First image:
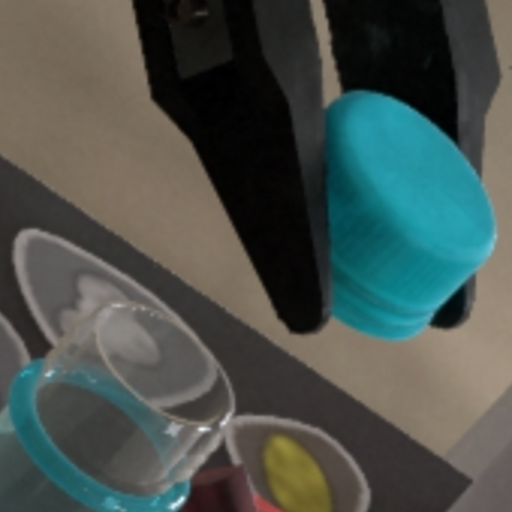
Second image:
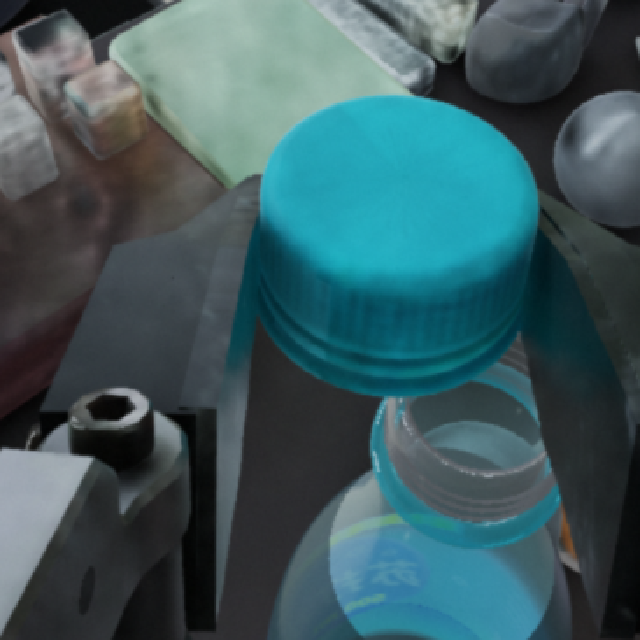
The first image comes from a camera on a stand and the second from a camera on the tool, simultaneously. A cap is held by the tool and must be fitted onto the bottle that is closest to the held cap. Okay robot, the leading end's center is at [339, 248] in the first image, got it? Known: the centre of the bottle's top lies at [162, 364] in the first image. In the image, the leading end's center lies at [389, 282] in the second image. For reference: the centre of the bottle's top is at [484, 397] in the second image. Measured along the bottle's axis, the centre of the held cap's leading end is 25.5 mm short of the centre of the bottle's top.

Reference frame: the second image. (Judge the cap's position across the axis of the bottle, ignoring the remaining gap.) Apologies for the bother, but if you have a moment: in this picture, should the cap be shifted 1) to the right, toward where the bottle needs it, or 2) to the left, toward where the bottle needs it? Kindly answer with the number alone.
1

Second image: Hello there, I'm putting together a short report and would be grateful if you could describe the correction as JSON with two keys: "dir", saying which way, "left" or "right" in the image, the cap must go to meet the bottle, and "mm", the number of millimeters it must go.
{"dir": "right", "mm": 14.4}

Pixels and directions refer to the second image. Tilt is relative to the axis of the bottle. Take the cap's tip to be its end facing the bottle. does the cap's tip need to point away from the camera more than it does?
yes

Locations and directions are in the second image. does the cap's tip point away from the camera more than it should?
no
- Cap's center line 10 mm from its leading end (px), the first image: [385, 203]
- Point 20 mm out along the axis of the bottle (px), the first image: [245, 267]
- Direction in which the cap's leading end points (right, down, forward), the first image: [-0.66, 0.56, 0.50]
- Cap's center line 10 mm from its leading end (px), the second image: [396, 224]
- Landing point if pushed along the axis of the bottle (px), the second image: [378, 386]
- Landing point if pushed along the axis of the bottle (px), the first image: [234, 370]

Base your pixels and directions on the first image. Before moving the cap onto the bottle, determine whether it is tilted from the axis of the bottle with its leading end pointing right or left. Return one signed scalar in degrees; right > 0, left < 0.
-5
